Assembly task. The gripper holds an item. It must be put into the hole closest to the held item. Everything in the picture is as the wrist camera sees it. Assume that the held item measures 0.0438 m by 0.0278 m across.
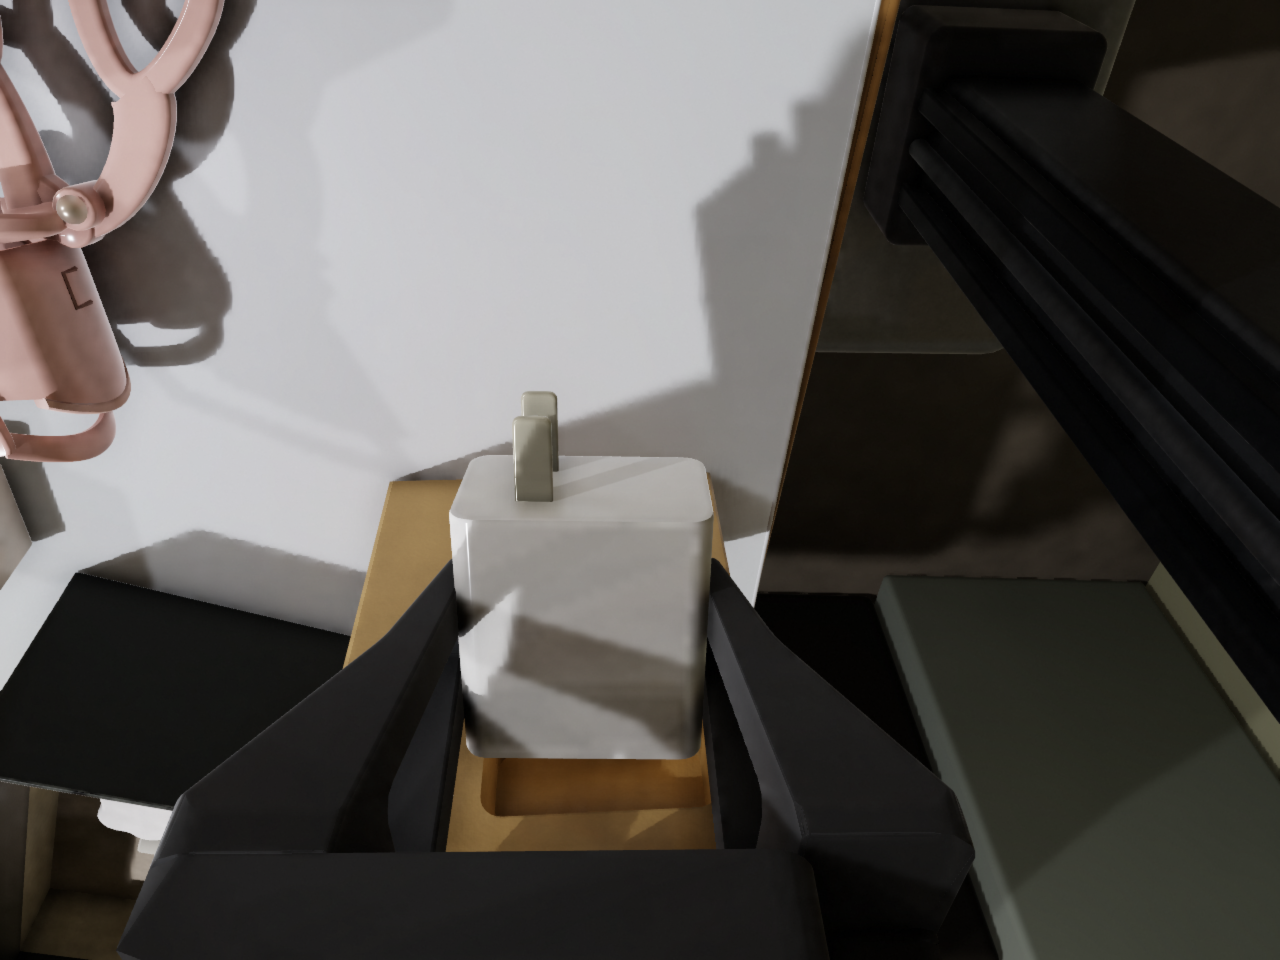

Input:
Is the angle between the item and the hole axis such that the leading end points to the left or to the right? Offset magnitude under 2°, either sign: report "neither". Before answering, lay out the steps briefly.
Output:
Leading end at (586, 712)
50 mm back along its center line: (584, 481)
If it were straight, that would be at (578, 519)
The difference has a component of 7.0 px to the right
At about 5.93 px/mm, that's 7.0 / 5.93 = 1.2 mm
Its tail end leans asin(1.2 / 50) = 1° that way, so its leading end points to the left
Answer: neither

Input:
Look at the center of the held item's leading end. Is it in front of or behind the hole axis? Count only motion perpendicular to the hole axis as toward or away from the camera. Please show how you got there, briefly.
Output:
Leading end at (586, 712), hole at (599, 744)
Gap along the axis ≈ 13.1 mm
Pushed straight in, it lands at (588, 752)
Its miss has a component of 8.1 px toward the viewer
Scale that way ≈ 4.09 px/mm
Offset = 8.1 / 4.09 = 2.0 mm
Answer: in front

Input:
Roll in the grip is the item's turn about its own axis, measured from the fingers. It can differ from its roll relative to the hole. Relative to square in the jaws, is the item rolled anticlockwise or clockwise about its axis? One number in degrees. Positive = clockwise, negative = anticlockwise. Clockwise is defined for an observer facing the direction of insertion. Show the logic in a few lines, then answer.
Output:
Across its leading end, its midline runs from (475, 711) to (697, 713)
Square in the fingers, that would run from (474, 713) to (697, 711)
So it's rolled about 2° clockwise
Answer: 2

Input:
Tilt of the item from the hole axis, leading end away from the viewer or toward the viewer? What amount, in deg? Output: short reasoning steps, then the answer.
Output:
If it were straight, the item would be seen about 38° from end-on
It's seen about 52° from end-on
Its tail end leans 52 - 38 = 14° away from the viewer, so its leading end points toward the viewer
Answer: toward, 14°

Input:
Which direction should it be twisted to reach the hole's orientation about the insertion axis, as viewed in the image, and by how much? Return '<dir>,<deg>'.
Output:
counterclockwise,3

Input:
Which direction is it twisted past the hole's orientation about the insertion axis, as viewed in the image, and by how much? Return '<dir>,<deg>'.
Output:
clockwise,3

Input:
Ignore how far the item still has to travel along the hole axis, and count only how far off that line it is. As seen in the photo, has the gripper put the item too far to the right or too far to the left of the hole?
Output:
It has put it too far to the left.

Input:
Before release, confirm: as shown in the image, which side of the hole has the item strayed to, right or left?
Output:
Left
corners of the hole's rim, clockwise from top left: (489, 688), (703, 680), (721, 806), (478, 817)
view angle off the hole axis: 36°
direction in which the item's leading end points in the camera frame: [-0.02, 0.91, 0.41]
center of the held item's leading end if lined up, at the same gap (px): (597, 703)
